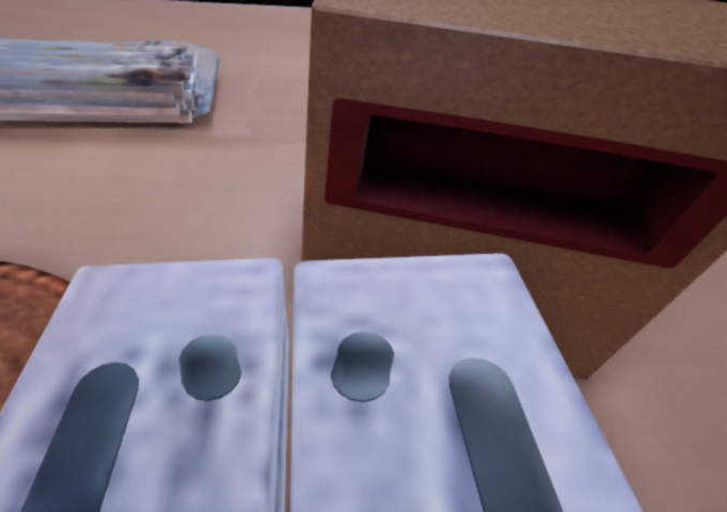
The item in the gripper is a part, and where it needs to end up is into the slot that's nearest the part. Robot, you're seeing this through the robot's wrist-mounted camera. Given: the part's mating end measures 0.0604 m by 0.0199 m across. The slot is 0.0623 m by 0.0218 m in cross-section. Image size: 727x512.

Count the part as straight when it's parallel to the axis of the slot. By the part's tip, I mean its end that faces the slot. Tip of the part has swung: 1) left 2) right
1

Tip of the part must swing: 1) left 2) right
2

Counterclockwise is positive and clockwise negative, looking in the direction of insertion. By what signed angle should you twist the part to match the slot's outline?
-4°

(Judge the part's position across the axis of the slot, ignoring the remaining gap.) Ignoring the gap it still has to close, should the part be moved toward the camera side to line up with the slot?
No

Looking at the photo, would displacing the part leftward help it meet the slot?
No

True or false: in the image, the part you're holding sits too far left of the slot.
True

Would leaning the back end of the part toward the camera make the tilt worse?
Yes

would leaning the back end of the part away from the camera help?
yes

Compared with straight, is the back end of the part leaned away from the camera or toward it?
Toward the camera
